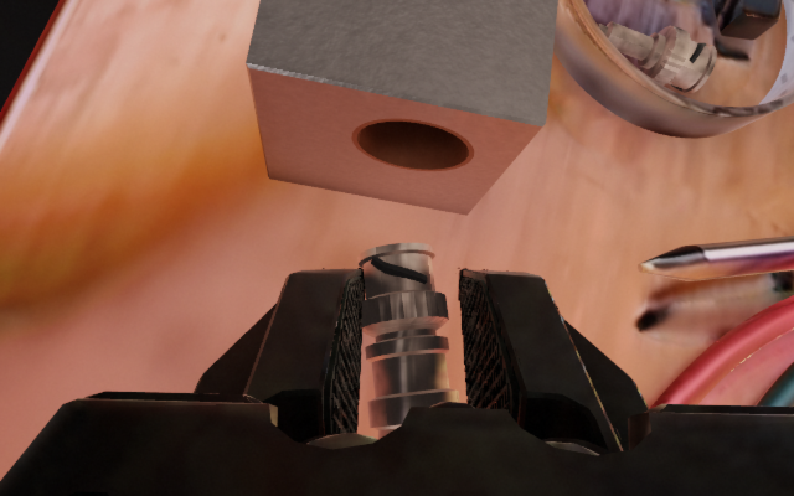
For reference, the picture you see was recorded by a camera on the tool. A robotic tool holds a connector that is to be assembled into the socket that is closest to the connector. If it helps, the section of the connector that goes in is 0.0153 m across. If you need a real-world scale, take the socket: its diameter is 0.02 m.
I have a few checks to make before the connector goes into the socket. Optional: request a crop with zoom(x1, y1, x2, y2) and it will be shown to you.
zoom(190, 10, 620, 440)
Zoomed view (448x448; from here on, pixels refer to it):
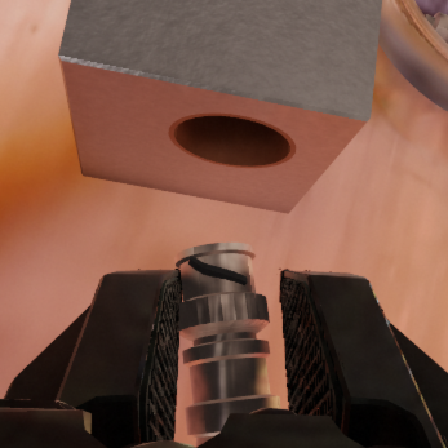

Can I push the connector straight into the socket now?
Not yet. Swing the connector's rear end 15.0° left, pivoting on its leading end. Then guide it straight in.
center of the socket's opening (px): (231, 143)
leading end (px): (214, 253)
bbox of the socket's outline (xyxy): [173, 115, 290, 165]
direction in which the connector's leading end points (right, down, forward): [-0.11, -0.96, 0.26]
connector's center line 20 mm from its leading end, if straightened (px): (195, 377)
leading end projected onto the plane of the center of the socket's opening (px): (231, 141)
